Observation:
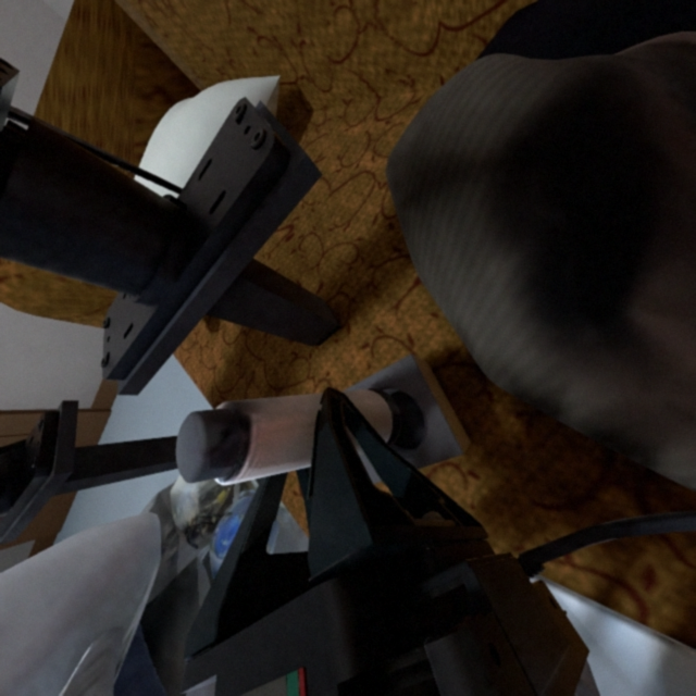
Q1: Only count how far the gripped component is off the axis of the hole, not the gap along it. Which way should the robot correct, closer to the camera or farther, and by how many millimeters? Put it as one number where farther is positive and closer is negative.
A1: -13.6 mm
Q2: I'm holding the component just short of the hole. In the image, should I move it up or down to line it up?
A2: down
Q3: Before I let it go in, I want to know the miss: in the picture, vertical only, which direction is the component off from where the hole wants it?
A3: Up
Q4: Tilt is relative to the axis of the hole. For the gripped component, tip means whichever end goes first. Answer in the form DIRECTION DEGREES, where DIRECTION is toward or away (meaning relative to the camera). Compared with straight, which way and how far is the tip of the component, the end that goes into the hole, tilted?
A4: toward 4
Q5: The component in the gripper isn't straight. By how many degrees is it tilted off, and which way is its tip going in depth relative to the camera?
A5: 4°, tip toward the camera
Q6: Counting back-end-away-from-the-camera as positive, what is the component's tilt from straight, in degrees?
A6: 4 degrees
